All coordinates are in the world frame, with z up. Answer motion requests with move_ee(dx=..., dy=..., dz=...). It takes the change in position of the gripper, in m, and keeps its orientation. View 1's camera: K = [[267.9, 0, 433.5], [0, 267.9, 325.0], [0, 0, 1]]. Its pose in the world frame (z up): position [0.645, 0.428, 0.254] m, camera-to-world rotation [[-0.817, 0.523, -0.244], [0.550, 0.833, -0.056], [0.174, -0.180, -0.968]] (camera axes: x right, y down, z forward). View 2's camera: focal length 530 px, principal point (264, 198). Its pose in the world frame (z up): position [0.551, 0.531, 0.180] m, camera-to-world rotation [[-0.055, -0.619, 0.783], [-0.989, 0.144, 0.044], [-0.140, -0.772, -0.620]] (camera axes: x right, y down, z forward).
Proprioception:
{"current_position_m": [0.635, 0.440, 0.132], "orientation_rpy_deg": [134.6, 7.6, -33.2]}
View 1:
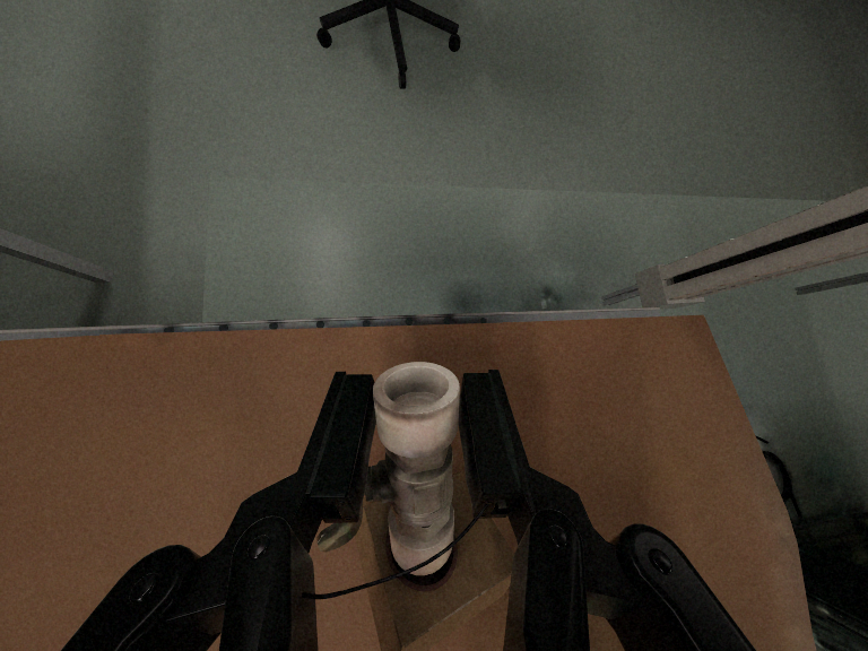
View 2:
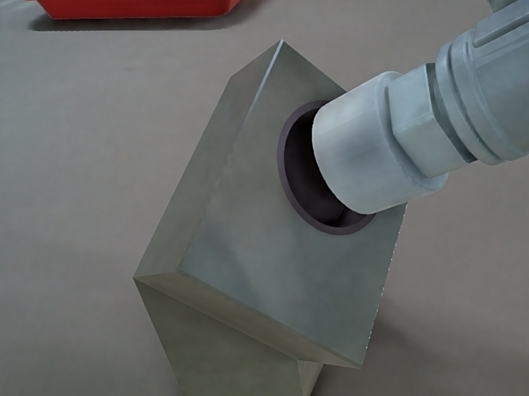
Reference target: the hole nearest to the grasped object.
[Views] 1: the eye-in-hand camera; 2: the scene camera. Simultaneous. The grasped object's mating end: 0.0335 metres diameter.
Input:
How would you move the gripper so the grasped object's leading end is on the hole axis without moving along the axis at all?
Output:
move_ee(dx=-0.001, dy=0.001, dz=0.000)
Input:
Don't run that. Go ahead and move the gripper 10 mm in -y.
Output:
move_ee(dx=0.000, dy=-0.010, dz=0.000)
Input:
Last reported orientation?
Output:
[134.6, 7.6, -33.2]
